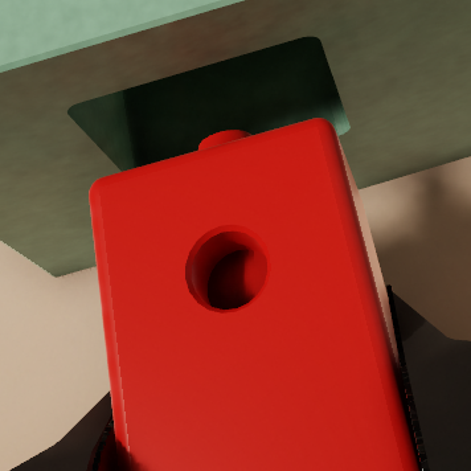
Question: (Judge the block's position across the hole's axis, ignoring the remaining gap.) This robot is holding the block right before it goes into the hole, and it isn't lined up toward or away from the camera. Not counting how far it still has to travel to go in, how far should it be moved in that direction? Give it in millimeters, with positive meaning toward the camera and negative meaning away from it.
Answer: +2 mm
